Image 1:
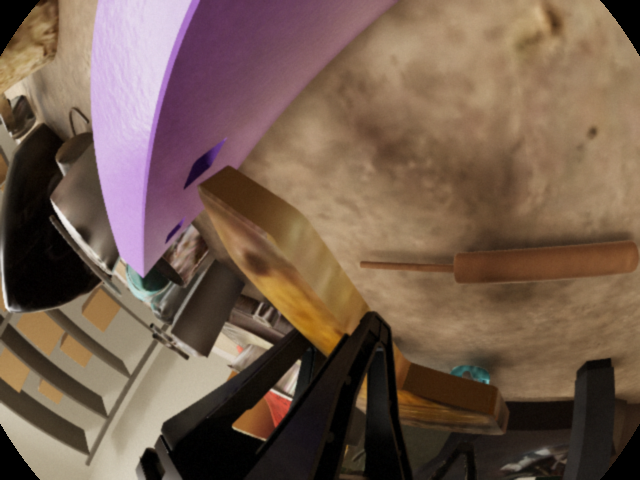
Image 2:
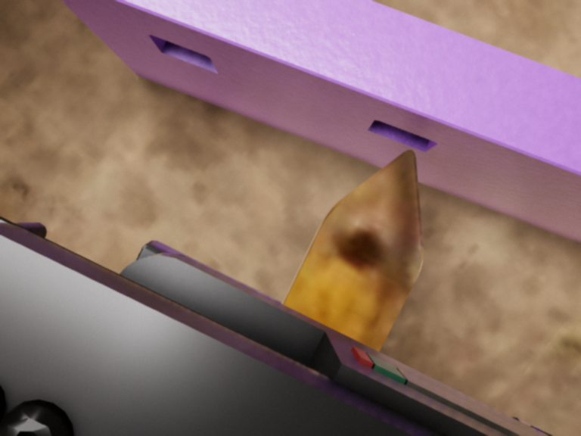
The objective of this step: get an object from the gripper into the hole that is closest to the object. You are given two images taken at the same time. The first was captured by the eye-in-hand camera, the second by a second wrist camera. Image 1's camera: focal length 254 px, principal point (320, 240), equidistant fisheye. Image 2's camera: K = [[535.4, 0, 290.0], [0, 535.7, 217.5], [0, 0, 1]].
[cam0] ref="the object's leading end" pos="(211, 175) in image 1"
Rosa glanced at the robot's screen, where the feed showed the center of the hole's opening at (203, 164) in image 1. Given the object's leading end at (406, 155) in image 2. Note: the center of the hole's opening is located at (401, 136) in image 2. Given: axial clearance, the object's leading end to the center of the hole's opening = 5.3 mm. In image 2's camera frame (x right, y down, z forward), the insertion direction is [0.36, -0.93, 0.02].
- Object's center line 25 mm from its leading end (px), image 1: (260, 236)
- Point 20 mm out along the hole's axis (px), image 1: (246, 205)
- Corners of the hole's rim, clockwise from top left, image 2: (375, 119), (438, 143), (425, 151), (367, 130)
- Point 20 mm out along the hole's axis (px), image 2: (376, 201)
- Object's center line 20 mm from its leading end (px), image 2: (377, 218)
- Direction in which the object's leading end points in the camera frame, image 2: [0.44, -0.89, 0.14]
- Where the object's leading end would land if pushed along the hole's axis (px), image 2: (413, 138)
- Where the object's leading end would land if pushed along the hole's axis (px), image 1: (200, 164)

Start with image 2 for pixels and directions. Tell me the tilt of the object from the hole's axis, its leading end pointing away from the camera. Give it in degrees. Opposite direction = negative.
7

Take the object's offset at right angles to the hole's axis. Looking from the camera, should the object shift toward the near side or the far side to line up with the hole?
Far side

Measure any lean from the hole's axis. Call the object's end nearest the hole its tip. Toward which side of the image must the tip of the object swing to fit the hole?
Left

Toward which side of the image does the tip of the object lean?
Right
